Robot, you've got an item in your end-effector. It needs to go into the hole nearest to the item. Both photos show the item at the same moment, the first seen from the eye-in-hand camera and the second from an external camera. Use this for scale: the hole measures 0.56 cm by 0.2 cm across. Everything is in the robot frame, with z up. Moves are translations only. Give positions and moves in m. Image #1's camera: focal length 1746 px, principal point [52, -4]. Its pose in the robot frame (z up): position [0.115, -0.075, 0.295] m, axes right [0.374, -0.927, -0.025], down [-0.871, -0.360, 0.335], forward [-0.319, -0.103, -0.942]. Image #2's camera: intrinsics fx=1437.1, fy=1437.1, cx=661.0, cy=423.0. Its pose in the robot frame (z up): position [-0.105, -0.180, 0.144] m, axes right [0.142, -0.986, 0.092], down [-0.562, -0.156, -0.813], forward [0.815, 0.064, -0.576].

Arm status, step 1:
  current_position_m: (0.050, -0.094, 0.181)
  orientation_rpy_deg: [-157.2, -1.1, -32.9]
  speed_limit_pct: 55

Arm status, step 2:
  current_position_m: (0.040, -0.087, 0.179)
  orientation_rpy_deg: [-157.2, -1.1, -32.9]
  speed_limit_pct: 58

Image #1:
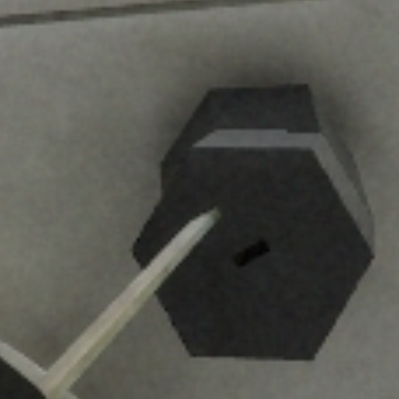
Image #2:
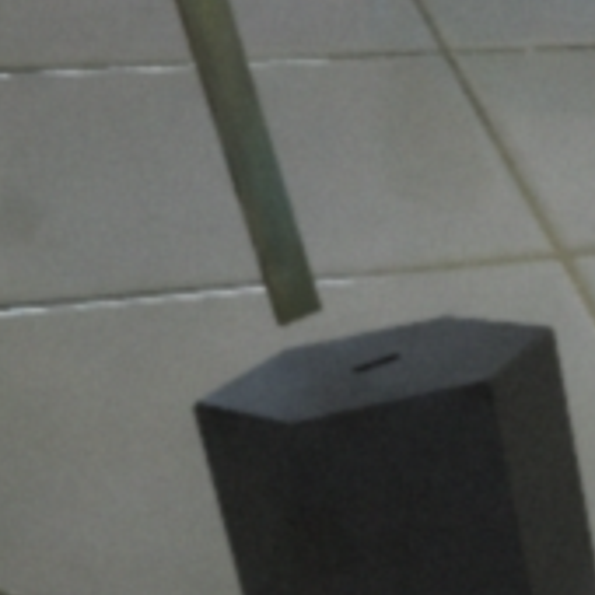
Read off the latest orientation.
[-157.2, -1.1, -32.9]
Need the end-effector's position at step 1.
(0.050, -0.094, 0.181)
